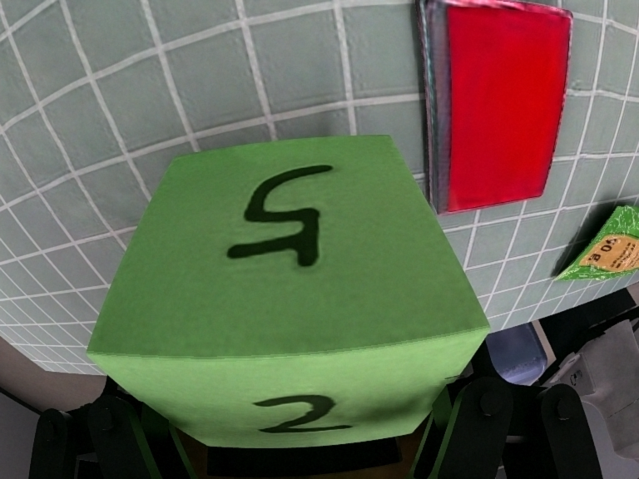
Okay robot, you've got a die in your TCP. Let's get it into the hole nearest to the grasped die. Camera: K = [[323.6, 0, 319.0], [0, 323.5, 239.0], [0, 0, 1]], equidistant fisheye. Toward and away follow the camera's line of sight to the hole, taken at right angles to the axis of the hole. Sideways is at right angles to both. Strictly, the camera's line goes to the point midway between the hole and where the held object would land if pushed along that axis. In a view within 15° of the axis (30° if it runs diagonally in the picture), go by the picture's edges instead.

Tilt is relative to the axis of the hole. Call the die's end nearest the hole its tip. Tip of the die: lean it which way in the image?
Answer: Right
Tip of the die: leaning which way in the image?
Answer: Left
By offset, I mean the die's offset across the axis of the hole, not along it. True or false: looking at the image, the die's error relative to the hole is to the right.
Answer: True
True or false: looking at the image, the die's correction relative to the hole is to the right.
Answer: False
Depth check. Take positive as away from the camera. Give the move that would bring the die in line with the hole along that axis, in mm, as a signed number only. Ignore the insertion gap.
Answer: -5.8
